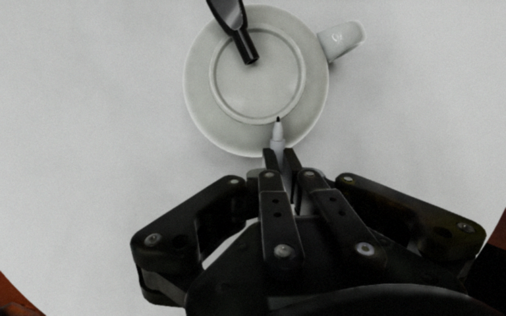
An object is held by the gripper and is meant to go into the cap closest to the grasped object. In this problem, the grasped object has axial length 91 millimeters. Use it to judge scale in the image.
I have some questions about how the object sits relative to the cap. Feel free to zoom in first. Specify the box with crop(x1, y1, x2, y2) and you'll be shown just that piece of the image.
crop(200, 20, 340, 160)
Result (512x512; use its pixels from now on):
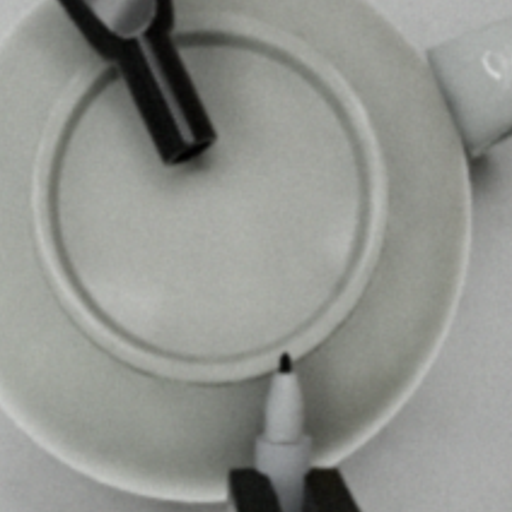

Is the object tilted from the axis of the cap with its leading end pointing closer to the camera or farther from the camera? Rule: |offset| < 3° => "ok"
Closer

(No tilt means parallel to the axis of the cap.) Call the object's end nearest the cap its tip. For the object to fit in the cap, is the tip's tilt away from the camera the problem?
No

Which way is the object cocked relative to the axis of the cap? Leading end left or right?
Right

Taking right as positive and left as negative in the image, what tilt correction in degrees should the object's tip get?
-26°

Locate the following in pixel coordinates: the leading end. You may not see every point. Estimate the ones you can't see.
x=285, y=350

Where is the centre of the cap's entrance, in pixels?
x=191, y=152

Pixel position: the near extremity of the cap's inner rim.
x=189, y=147

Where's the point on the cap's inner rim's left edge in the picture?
x=171, y=162

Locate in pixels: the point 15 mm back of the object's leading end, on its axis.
x=283, y=432

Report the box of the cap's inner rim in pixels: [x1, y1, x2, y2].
[171, 140, 211, 163]

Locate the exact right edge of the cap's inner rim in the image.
x=211, y=141

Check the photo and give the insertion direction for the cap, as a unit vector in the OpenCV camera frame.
[-0.44, -0.89, -0.13]

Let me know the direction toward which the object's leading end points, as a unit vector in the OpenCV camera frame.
[0.00, -0.96, -0.29]

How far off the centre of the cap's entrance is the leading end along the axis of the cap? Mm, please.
36.7 mm

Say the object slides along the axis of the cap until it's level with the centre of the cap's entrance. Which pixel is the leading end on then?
x=194, y=156
